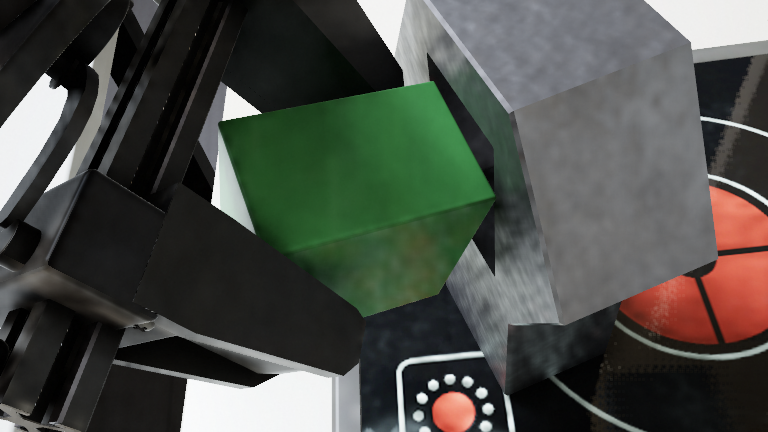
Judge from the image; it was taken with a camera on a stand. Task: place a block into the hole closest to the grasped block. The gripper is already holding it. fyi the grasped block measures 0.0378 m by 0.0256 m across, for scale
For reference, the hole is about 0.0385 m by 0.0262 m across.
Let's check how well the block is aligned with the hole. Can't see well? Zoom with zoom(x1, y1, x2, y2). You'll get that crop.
zoom(240, 0, 630, 390)
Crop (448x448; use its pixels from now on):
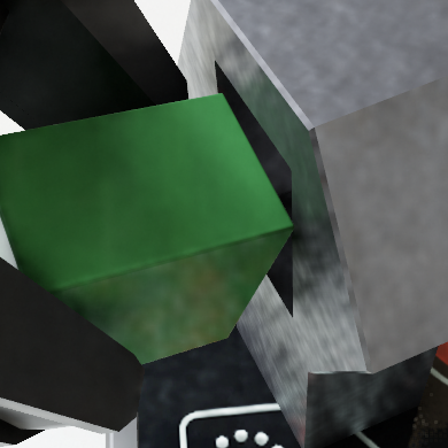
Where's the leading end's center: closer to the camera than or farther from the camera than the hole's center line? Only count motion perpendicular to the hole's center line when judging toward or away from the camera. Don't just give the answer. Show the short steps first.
Leading end at (226, 224), hole at (255, 196)
Gap along the axis ≈ 5.7 mm
Pushed straight in, it lands at (257, 212)
Its miss has a component of 4.4 px farther from the camera
Scale that way ≈ 1.48 px/mm
Offset = 4.4 / 1.48 = 3.0 mm
Final answer: farther
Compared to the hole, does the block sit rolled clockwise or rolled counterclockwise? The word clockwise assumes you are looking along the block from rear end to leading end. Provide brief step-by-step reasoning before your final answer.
Across its leading end, its midline runs from (196, 164) to (258, 289)
Matched to the hole, that would run from (193, 175) to (262, 280)
So it's rolled about 12° clockwise
Final answer: clockwise
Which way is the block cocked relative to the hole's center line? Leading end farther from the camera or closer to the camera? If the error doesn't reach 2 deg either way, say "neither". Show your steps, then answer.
If it were straight, the block would be seen about 78° from end-on
It's seen about 65° from end-on
Its rear end leans 78 - 65 = 13° closer to the camera, so its leading end points farther from the camera
Final answer: farther
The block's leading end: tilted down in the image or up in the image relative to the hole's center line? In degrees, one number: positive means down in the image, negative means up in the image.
7
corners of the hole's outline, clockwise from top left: (214, 58), (291, 169), (293, 318), (231, 214)
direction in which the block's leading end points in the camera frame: [0.91, -0.23, 0.34]
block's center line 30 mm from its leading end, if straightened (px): (57, 291)
